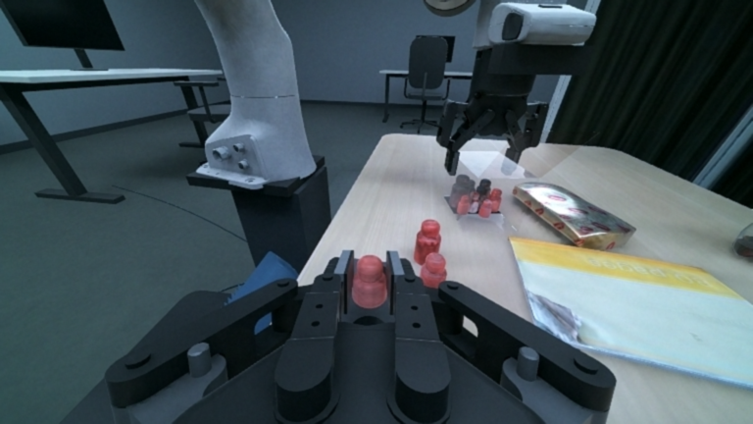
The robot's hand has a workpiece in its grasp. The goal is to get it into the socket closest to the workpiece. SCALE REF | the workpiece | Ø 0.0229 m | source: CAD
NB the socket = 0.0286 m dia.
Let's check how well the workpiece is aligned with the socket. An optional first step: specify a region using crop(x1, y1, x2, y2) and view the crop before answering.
crop(300, 230, 450, 380)
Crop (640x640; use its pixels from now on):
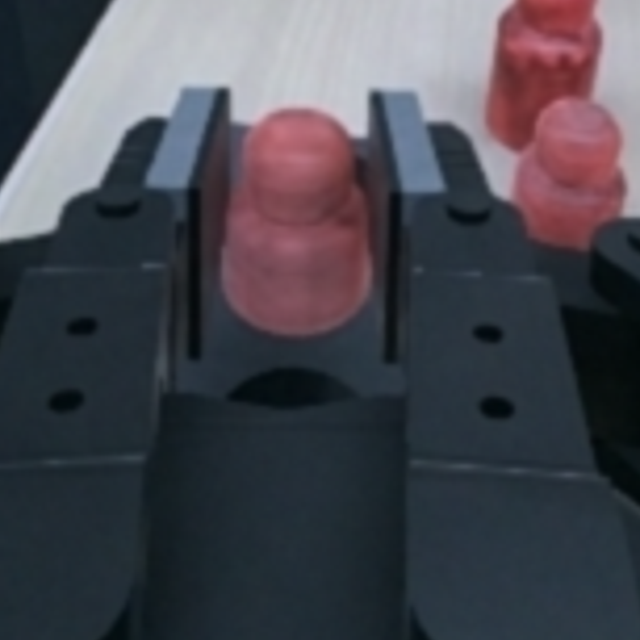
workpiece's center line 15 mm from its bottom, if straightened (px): [297, 211]

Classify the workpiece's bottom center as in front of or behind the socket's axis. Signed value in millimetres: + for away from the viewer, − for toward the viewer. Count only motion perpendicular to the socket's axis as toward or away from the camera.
10.7
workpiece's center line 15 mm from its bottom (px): [297, 205]
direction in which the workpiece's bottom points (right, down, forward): [-0.02, 0.89, 0.45]
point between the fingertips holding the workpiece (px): [297, 168]
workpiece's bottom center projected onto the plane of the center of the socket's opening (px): [295, 386]
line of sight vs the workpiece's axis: 44 degrees
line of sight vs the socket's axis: 32 degrees
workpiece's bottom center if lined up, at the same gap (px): [293, 338]
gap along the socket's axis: 27.0 mm
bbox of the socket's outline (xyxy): [203, 367, 380, 536]

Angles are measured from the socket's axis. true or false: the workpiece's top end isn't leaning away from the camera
false
